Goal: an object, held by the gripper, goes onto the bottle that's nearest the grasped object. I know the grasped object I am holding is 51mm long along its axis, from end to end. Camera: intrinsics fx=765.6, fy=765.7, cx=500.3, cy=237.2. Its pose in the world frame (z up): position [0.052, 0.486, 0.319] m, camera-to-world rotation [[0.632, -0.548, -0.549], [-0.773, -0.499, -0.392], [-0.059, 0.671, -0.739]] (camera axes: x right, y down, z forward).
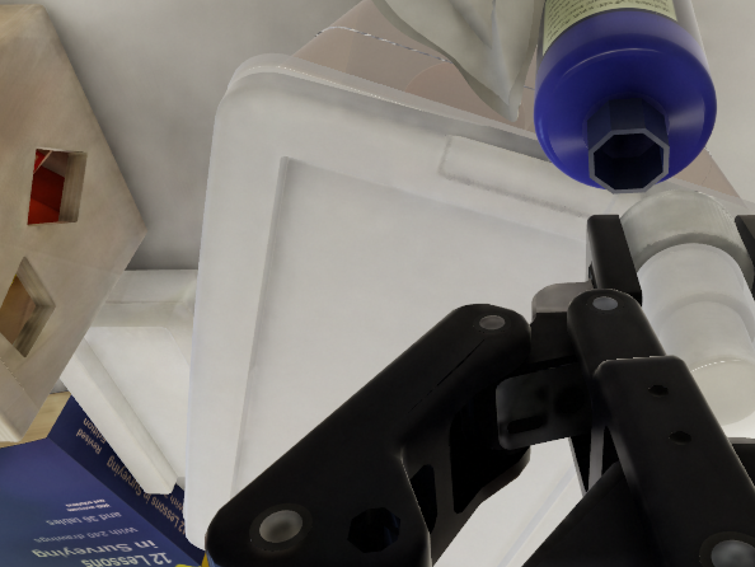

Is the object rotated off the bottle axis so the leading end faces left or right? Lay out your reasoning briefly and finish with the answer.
Leading end at [672, 245]
50 mm back along its center line: [724, 405]
If it were straight, that would be at [703, 444]
The difference has a component of 23.8 px right
At about 6.18 px/mm, that's 23.8 / 6.18 = 3.9 mm
Its back end leans asin(3.9 / 50) = 4° that way, so its leading end points left
So: left
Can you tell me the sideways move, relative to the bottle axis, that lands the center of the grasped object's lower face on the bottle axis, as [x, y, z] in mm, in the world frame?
[-8.4, 1.6, 0.0]
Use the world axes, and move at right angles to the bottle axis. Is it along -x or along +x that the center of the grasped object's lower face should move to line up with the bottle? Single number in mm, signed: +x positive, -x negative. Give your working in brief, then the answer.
Move right ≈ -7.6 mm, along [0.79, -0.61, 0.00]
Move to the far side ≈ 3.9 mm, along [-0.61, -0.79, 0.00]
x: -7.6 × 0.79 + 3.9 × -0.61 = -8.4 mm
So: -8.4
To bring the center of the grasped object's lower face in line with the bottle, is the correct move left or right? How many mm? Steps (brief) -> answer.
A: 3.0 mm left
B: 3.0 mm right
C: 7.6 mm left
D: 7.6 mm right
Leading end at [672, 245], bottle at [628, 162]
Gap along the axis ≈ 37.5 mm
Pushed straight on, it lands at [656, 145]
Its miss has a component of 30.1 px right
Scale that way ≈ 3.96 px/mm
Offset = 30.1 / 3.96 = 7.6 mm
So: C
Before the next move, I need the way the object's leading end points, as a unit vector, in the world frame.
[-0.17, -0.10, -0.98]
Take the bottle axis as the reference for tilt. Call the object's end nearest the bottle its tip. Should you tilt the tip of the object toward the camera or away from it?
toward
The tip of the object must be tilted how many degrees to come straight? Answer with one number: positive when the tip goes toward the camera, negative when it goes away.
+11°
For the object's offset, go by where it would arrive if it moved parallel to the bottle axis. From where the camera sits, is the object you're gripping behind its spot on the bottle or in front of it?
In front
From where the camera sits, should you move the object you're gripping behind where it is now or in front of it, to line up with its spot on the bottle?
Behind
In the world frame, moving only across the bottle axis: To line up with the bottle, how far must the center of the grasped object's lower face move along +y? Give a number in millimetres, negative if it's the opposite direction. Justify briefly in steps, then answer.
Move right ≈ -7.6 mm, along [0.79, -0.61, 0.00]
Move to the far side ≈ 3.9 mm, along [-0.61, -0.79, 0.00]
y: -7.6 × -0.61 + 3.9 × -0.79 = 1.6 mm
So: 1.6
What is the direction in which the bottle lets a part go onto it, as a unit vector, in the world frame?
[0.00, 0.00, -1.00]
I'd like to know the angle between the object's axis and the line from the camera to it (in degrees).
33
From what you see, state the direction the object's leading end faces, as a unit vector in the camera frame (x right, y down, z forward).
[0.02, -0.51, 0.86]
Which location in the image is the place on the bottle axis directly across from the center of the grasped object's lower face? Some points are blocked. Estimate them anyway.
[639, 262]
